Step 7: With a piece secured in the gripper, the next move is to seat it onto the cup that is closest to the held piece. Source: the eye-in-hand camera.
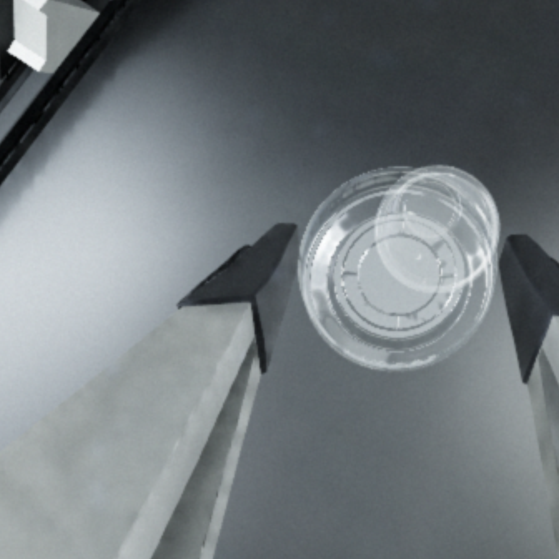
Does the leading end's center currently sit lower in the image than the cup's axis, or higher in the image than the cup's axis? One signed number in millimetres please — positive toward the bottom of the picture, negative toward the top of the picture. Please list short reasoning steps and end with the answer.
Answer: Leading end at x=399, y=266, cup at x=438, y=229
Gap along the axis ≈ 58.5 mm
Pushed straight on, it lands at x=394, y=212
Its miss has a component of 18.6 px toward the top of the picture
Scale that way ≈ 2.93 px/mm
Offset = 18.6 / 2.93 = 6.3 mm
Final answer: -6.3
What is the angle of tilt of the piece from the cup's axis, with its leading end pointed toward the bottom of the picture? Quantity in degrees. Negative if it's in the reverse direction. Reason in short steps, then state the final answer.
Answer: Leading end at x=399, y=266
10 mm back along its center line: x=399, y=286
If it were straight, that would be at x=400, y=280
The difference has a component of 5.4 px toward the bottom of the picture
At about 4.63 px/mm, that's 5.4 / 4.63 = 1.2 mm
Its rear end leans asin(1.2 / 10) = 7° that way, so its leading end points toward the top of the picture
Final answer: -7
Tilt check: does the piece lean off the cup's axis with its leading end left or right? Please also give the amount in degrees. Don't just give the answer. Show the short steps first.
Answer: Leading end at x=399, y=266
10 mm back along its center line: x=399, y=286
If it were straight, that would be at x=400, y=280
The difference has a component of 1.0 px left
At about 4.56 px/mm, that's 1.0 / 4.56 = 0.2 mm
Its rear end leans asin(0.2 / 10) = 1° that way, so its leading end points right
Final answer: Right, 1°
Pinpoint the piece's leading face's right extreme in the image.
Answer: x=499, y=264
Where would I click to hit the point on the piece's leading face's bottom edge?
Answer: x=398, y=363
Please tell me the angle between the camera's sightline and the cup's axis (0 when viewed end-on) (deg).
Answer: 15°
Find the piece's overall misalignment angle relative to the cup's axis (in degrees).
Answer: 7°
